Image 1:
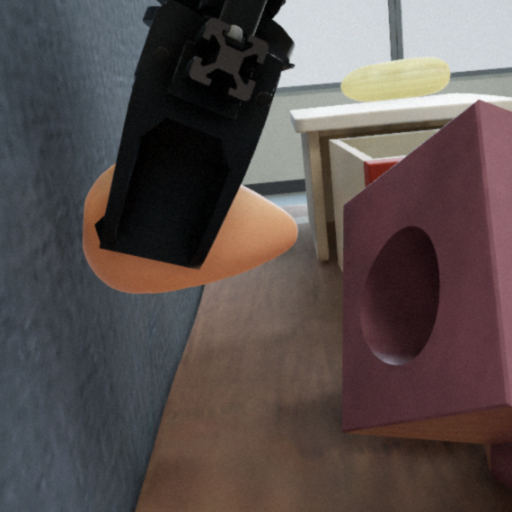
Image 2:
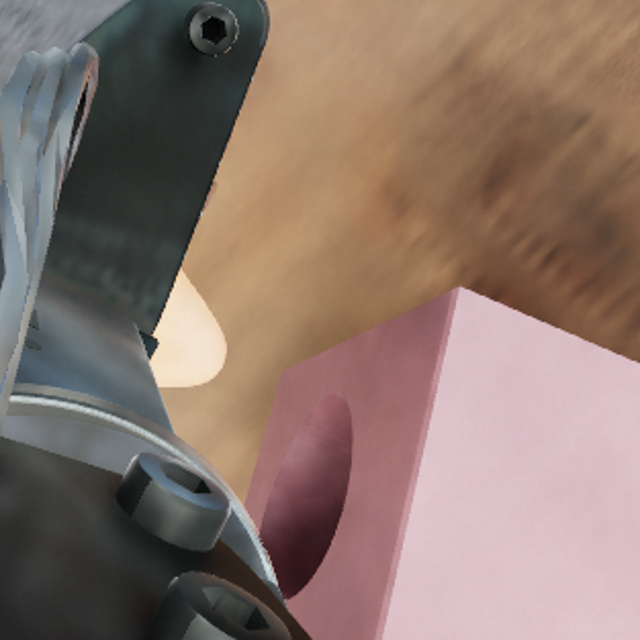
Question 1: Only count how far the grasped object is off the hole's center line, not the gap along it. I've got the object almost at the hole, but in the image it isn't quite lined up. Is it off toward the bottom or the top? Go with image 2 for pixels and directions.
top
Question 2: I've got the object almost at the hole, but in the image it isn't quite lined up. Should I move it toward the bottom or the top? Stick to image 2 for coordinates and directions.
bottom
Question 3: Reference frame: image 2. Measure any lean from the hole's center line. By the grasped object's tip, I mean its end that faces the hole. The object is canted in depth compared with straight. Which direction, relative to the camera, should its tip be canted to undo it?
Away from the camera
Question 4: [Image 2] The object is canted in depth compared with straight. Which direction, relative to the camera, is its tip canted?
Toward the camera
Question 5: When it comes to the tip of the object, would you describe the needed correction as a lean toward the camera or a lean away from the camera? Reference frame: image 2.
Away
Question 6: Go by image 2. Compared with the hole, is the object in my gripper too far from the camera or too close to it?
It's too close to the camera.
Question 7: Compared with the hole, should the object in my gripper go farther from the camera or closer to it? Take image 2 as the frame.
It should go farther from the camera.
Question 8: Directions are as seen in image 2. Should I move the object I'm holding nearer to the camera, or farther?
I should move it farther.
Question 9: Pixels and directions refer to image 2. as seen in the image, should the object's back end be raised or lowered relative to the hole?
it should be lowered.
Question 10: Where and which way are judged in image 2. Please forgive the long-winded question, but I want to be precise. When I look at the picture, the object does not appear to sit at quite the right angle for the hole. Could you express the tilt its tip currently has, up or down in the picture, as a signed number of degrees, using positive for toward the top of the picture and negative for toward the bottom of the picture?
-6°
